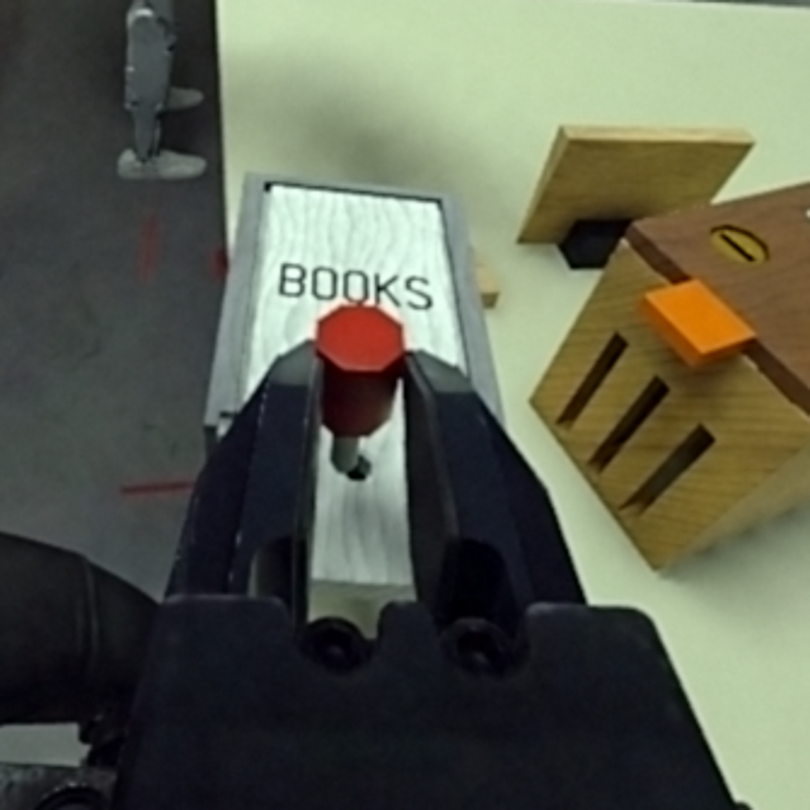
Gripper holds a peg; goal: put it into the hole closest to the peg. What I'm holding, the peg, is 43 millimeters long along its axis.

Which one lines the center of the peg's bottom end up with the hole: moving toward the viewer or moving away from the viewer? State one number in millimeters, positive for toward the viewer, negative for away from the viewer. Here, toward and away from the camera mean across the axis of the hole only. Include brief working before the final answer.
Lower end at (341, 468), hole at (357, 465)
Gap along the axis ≈ 10.7 mm
Pushed straight in, it lands at (335, 492)
Its miss has a component of 33.0 px toward the viewer
Scale that way ≈ 3.87 px/mm
Offset = 33.0 / 3.87 = 8.5 mm
Answer: -8.5
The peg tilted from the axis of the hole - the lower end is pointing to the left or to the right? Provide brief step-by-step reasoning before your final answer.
Lower end at (341, 468)
30 mm back along its center line: (353, 382)
If it were straight, that would be at (364, 385)
The difference has a component of 11.2 px to the left
At about 5.53 px/mm, that's 11.2 / 5.53 = 2.0 mm
Its top leans asin(2.0 / 30) = 4° that way, so its lower end points to the right
Answer: Right
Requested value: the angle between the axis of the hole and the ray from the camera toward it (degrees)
31
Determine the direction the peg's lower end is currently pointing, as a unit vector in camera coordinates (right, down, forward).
[-0.04, 0.70, 0.72]
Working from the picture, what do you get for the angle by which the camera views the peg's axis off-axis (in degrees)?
31
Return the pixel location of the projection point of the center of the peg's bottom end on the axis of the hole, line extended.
(365, 440)
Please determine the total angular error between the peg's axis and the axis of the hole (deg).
4
